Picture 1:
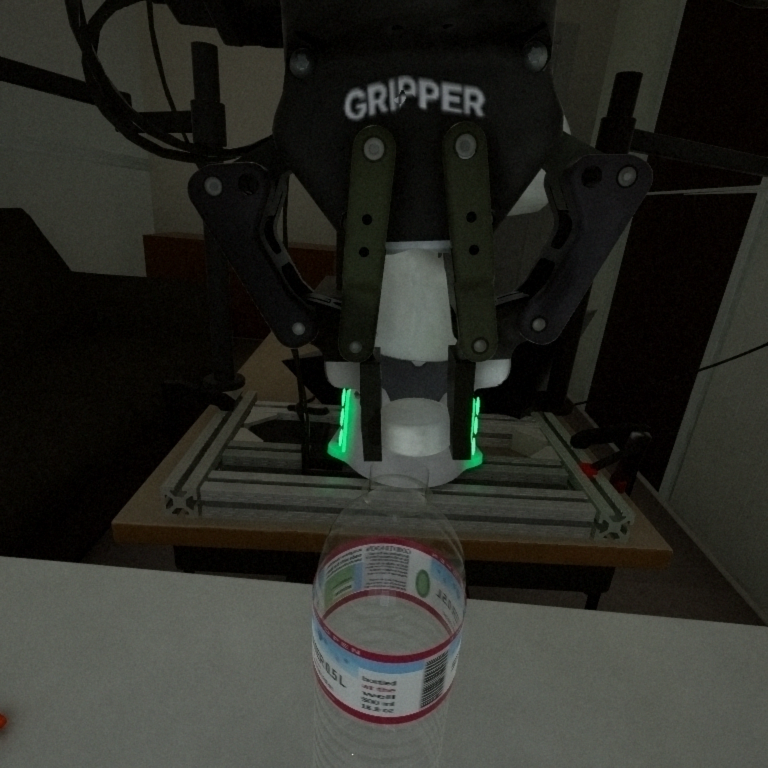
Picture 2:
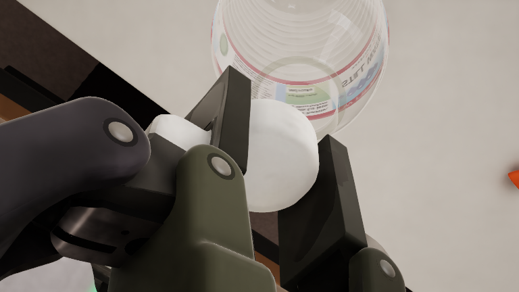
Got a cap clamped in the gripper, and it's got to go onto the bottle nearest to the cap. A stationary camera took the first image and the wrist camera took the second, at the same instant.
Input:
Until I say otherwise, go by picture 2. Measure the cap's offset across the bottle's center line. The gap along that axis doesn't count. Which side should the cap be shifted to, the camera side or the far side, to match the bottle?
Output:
The camera side, 3.4 mm.

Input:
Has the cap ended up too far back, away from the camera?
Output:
Yes

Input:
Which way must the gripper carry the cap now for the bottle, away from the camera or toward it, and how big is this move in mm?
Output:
Toward the camera, 3.4 mm.

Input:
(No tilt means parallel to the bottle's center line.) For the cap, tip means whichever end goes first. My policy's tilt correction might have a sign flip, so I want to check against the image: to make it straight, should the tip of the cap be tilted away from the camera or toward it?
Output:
The tip should be tilted away from the camera.

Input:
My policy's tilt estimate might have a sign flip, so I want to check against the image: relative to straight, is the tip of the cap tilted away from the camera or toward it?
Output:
The tip is tilted toward the camera.

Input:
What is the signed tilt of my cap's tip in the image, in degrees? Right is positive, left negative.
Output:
-5°

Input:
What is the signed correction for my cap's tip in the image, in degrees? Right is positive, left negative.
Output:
5°

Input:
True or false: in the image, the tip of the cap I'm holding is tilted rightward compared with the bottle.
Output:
False

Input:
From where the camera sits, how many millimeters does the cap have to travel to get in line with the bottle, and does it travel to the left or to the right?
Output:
8.2 mm, to the right

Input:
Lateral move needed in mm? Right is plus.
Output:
8.2 mm
